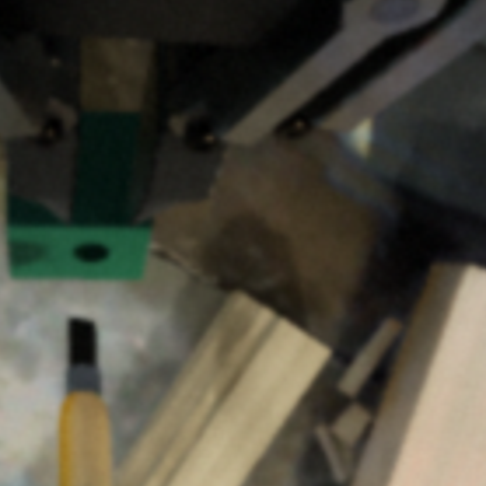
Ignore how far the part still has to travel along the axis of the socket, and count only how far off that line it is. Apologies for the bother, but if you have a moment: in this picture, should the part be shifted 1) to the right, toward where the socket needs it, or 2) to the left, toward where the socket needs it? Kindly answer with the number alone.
1
